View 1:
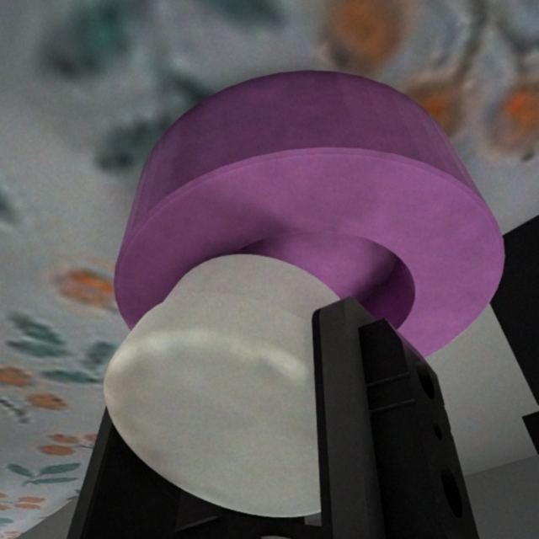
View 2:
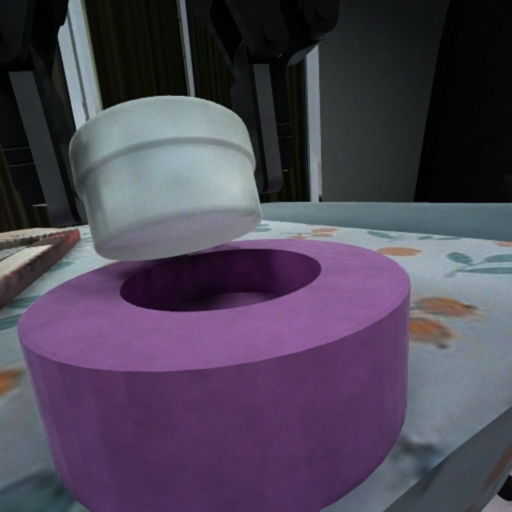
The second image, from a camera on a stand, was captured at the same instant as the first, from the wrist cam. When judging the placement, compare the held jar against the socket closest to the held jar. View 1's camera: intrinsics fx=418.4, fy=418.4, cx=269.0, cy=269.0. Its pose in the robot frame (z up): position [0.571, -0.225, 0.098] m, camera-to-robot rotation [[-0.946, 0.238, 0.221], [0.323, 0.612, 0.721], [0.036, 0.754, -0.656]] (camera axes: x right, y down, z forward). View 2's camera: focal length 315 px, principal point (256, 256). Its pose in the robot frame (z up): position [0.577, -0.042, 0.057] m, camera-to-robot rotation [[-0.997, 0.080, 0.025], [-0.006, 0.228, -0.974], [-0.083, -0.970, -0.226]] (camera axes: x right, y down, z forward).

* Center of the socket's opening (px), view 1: (306, 310)
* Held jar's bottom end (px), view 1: (263, 339)
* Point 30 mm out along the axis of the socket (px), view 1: (319, 420)
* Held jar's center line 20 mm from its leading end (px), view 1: (240, 402)
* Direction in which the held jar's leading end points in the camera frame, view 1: [0.24, -0.55, 0.80]
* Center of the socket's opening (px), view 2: (223, 270)
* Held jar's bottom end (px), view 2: (185, 240)
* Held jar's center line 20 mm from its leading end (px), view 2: (171, 180)
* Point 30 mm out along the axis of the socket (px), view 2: (211, 167)
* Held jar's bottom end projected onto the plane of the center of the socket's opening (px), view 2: (189, 269)
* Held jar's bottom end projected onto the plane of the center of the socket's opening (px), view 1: (262, 310)
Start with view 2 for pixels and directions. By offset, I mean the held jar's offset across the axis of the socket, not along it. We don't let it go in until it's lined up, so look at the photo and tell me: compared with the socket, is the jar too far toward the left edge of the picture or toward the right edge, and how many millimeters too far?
Toward the left edge, 10.0 mm
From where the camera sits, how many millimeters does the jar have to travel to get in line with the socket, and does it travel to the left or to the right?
10.0 mm, to the right
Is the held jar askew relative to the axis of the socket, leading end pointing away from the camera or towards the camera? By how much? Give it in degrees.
20 degrees towards
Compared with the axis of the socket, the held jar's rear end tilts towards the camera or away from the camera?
Away
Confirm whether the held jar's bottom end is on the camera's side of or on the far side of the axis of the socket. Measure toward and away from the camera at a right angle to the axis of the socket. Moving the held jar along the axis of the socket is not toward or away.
Far side
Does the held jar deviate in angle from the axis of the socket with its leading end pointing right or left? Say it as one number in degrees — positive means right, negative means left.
6
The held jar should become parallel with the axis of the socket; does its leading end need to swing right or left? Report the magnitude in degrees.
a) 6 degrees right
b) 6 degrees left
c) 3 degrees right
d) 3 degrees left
b
